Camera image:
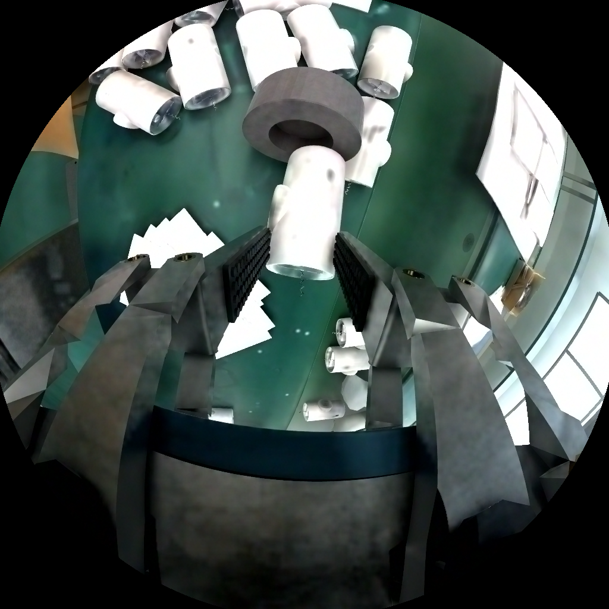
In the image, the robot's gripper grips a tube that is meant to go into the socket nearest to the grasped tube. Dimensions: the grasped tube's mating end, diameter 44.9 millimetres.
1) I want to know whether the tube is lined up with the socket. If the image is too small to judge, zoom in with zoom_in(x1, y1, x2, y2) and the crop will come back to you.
zoom_in(210, 50, 520, 360)
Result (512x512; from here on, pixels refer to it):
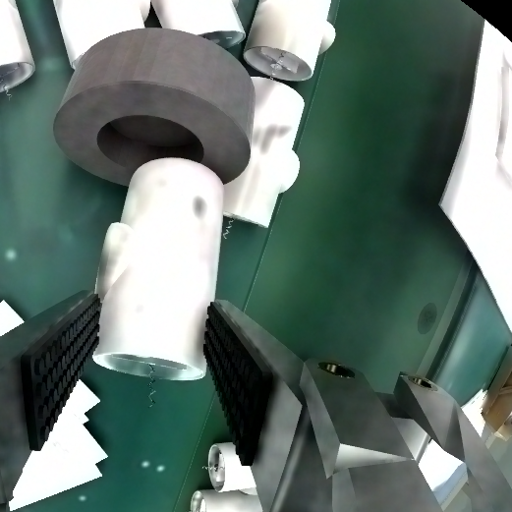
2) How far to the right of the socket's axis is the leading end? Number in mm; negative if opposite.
+16
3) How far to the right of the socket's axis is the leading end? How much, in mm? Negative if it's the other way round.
+16
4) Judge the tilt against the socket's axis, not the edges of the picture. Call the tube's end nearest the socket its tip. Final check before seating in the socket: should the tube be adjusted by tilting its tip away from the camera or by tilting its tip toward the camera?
It should be adjusted by tilting its tip 10° toward the camera.
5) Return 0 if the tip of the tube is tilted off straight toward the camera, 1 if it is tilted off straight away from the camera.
1
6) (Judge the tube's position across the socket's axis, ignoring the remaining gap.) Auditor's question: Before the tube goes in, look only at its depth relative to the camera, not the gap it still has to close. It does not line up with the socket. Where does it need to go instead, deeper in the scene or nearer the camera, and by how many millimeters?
Nearer the camera, 23 mm
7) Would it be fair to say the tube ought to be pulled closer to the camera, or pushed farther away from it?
pulled
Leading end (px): (178, 186)
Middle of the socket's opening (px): (149, 147)
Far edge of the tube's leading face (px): (171, 210)
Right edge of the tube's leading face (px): (222, 195)
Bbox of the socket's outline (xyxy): [96, 115, 203, 174]
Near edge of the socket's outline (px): (153, 116)
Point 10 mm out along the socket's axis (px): (145, 165)
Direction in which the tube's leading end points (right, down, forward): [0.15, -0.99, 0.05]
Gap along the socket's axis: 4 mm
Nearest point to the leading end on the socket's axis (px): (148, 155)
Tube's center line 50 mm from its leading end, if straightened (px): (161, 280)
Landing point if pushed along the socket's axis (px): (179, 178)
